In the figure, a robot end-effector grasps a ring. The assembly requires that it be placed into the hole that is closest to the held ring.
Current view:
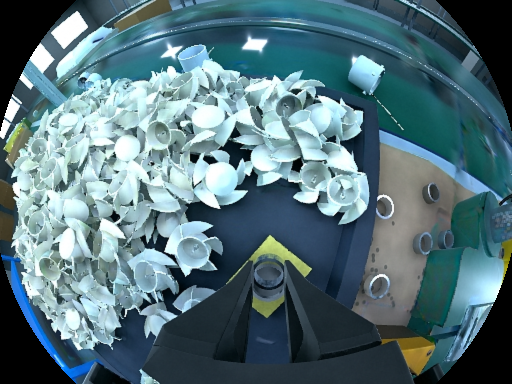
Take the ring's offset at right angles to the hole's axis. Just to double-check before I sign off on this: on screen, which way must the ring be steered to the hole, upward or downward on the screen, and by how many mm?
Downward, 11.9 mm
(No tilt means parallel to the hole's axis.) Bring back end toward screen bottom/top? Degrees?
Toward screen top, 15°
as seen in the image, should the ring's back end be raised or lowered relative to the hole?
it should be raised.
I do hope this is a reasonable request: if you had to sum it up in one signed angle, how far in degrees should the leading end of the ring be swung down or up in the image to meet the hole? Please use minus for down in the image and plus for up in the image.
-15°
